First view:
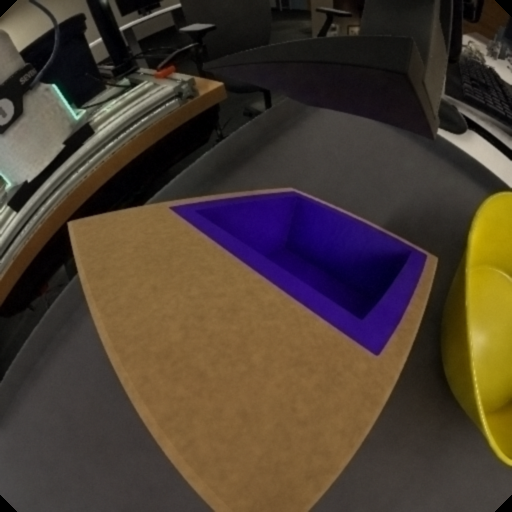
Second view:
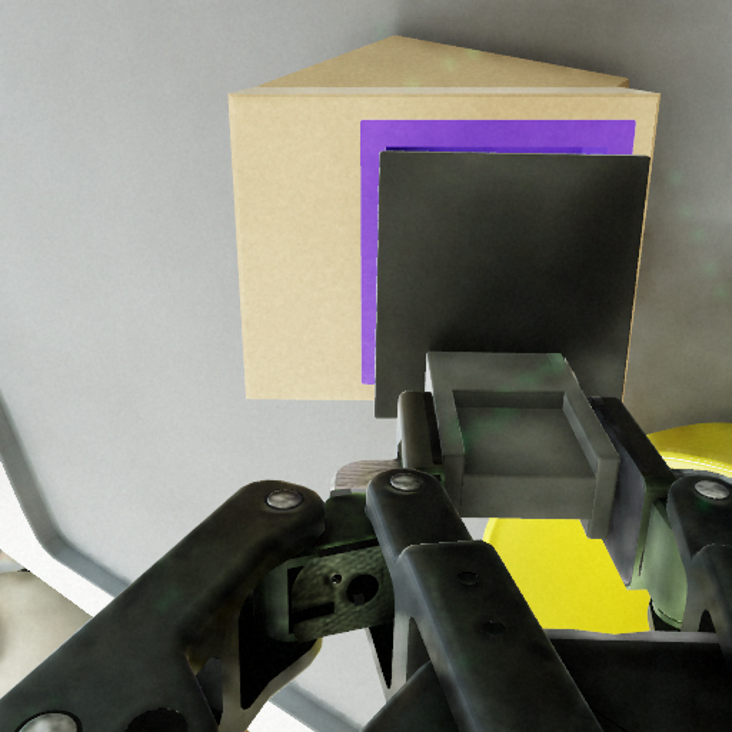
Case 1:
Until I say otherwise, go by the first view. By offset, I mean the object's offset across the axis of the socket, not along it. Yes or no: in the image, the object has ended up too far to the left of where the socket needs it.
Yes

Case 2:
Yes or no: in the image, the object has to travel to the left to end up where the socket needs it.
No

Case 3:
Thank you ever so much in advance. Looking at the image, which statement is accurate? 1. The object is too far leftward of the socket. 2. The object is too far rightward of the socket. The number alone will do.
1

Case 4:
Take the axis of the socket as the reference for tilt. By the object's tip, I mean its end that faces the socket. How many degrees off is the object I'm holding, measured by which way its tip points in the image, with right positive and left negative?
-2°

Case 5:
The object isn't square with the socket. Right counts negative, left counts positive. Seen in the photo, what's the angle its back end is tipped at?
-2°
